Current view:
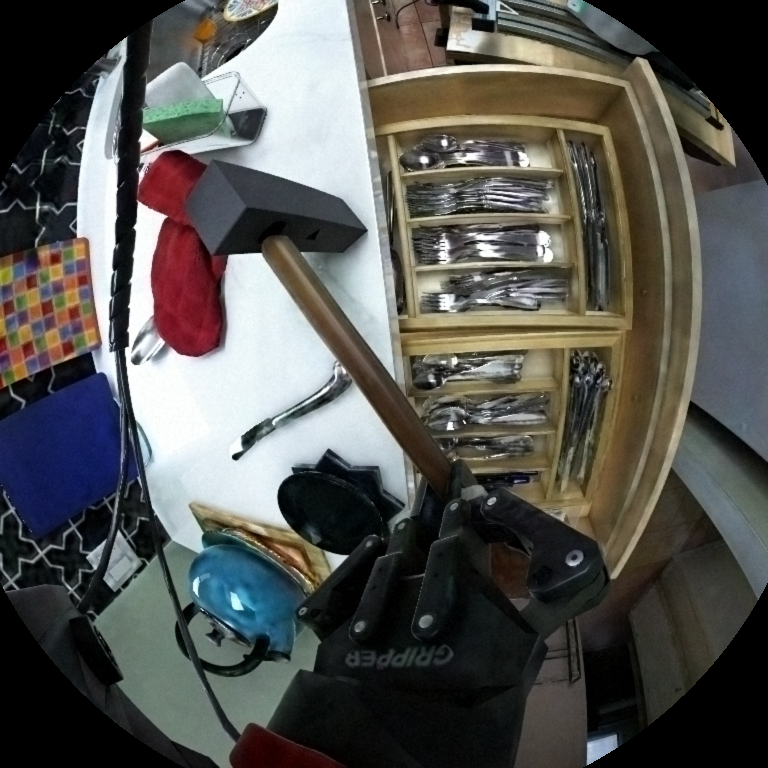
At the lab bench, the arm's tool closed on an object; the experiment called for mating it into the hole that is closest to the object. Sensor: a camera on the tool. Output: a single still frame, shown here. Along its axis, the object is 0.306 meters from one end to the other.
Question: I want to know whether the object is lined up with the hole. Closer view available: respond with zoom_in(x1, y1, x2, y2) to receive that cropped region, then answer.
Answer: zoom_in(220, 180, 340, 300)
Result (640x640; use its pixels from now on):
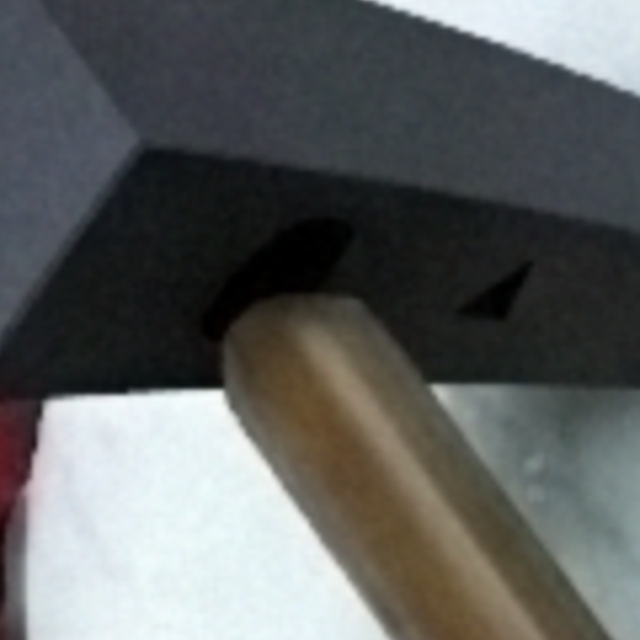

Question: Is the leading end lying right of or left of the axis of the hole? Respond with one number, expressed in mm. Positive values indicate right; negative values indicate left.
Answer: -2.8

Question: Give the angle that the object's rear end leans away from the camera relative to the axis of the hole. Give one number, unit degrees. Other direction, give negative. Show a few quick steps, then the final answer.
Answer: If it were straight, the object would be seen about 63° from end-on
It's seen about 64° from end-on
Its rear end leans 64 - 63 = 1° away from the camera, so its leading end points towards the camera
So: 1

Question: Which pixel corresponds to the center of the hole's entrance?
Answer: (277, 280)

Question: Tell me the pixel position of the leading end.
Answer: (273, 325)

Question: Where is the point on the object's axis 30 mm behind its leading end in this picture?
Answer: (436, 552)

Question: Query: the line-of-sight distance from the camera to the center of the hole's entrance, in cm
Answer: 16.4 cm

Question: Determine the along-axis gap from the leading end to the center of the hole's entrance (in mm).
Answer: 2.6 mm

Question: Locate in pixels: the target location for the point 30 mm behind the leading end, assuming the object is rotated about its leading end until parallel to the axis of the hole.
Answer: (436, 549)

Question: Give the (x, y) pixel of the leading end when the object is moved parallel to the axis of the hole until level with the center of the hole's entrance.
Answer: (260, 307)
